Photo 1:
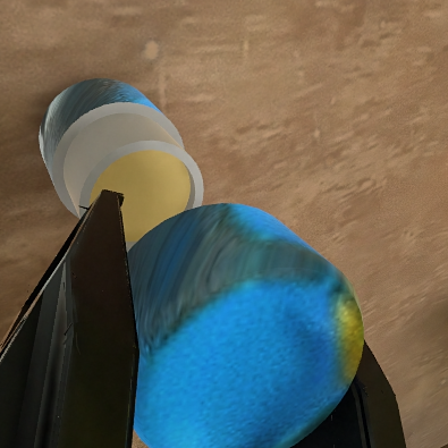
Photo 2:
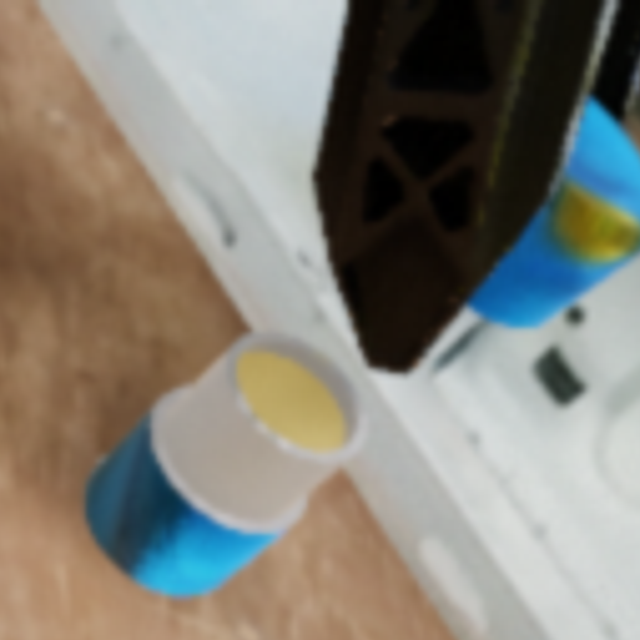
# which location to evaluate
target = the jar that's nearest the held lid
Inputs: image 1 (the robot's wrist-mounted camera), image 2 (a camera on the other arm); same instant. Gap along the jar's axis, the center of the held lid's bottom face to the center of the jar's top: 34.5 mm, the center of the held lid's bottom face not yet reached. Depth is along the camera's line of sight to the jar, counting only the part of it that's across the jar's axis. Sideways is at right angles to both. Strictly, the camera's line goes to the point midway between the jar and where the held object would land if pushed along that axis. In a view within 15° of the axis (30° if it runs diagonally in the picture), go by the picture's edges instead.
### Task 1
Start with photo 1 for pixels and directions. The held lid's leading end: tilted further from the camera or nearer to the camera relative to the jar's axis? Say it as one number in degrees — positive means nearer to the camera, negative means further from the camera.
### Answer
-9
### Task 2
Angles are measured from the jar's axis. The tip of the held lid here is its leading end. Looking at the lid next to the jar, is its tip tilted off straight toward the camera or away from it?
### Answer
Its tip is tilted off away from the camera.
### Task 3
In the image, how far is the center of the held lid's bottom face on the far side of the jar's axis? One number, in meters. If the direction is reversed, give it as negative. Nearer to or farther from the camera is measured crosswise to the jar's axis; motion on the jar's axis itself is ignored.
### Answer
-0.0004
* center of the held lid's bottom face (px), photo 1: (209, 300)
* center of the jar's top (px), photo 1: (144, 201)
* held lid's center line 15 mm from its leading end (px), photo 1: (248, 359)
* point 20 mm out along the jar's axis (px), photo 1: (178, 252)
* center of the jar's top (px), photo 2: (297, 395)
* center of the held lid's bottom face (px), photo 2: (462, 241)
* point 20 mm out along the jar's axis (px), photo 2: (387, 311)
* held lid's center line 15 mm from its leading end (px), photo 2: (559, 164)
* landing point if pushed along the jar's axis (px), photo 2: (298, 393)
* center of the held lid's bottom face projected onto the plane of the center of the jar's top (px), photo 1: (142, 200)
